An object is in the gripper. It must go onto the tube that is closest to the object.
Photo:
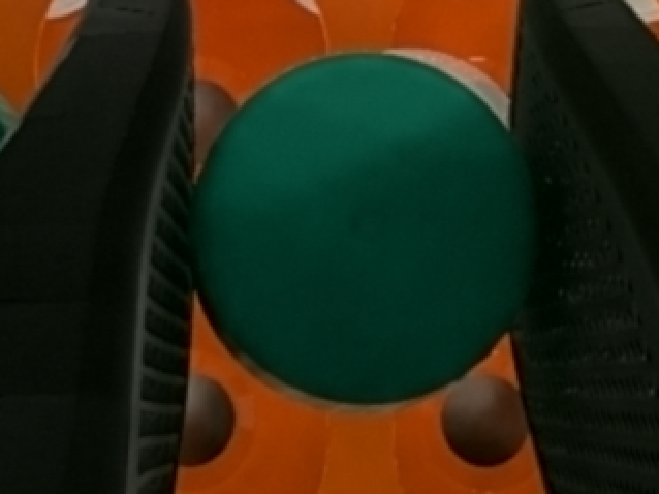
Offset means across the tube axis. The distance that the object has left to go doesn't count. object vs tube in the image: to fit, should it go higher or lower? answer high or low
high

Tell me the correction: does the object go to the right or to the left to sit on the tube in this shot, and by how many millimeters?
To the right, 3.9 millimeters
